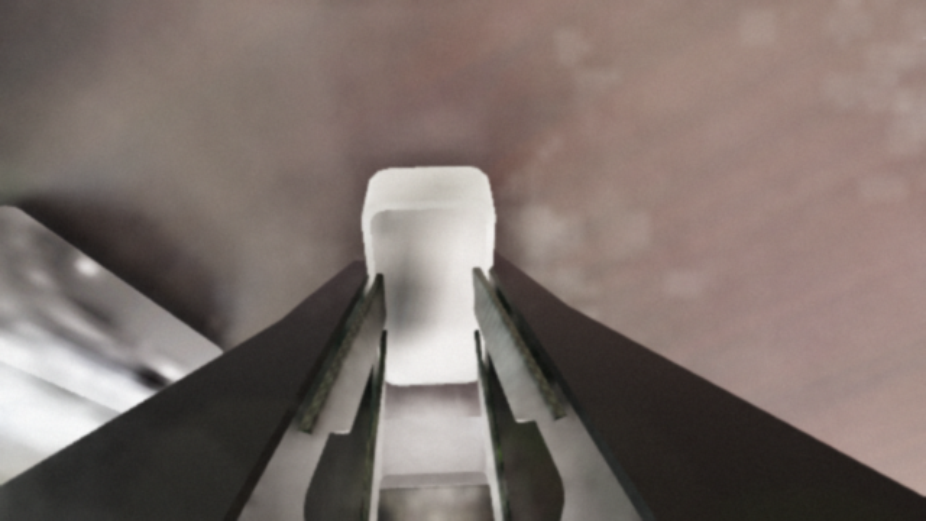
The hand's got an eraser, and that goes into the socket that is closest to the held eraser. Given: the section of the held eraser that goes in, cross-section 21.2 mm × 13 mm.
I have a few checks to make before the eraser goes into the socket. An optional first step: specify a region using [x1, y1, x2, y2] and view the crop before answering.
[250, 81, 690, 521]
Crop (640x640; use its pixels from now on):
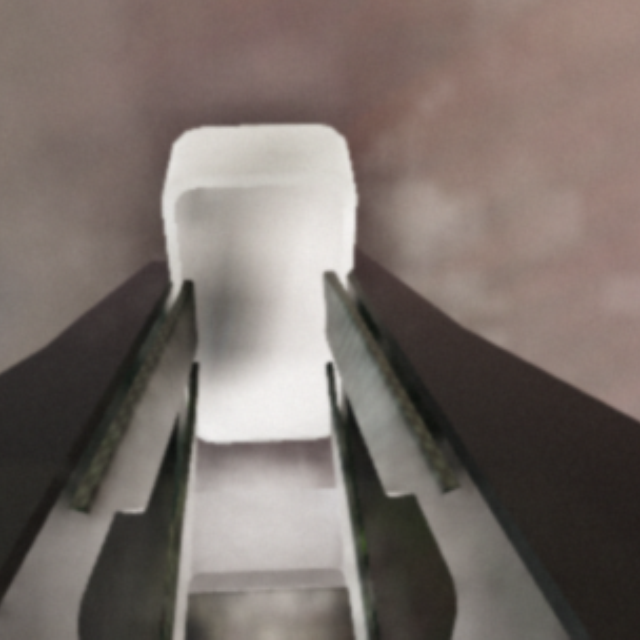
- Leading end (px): [266, 410]
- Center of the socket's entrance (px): [267, 536]
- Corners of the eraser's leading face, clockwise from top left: [203, 380], [329, 376], [335, 443], [197, 448]
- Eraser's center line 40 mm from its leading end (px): [257, 165]
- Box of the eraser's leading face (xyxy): [197, 376, 335, 448]
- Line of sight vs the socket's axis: 38°
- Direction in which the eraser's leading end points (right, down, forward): [-0.01, 0.81, 0.59]
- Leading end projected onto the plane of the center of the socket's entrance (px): [266, 451]

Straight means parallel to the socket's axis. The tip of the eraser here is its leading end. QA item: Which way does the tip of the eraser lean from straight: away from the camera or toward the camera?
The tip leans 4° away from the camera.

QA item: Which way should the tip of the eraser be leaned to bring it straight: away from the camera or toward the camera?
The tip should be leaned 4° toward the camera.

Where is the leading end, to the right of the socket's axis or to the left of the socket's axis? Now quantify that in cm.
0.0 cm

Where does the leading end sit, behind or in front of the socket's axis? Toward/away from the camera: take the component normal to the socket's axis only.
Behind

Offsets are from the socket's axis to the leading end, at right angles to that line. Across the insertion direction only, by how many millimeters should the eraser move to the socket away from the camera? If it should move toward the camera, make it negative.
-15 mm

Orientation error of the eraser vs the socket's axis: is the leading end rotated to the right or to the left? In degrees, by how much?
Right, 1°

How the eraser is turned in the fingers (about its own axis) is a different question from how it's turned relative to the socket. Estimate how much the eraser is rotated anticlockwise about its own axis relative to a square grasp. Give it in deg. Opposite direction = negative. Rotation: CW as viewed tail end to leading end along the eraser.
-1

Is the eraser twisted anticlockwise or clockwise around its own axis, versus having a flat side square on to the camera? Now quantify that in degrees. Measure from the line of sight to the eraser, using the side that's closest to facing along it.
Clockwise, 1°
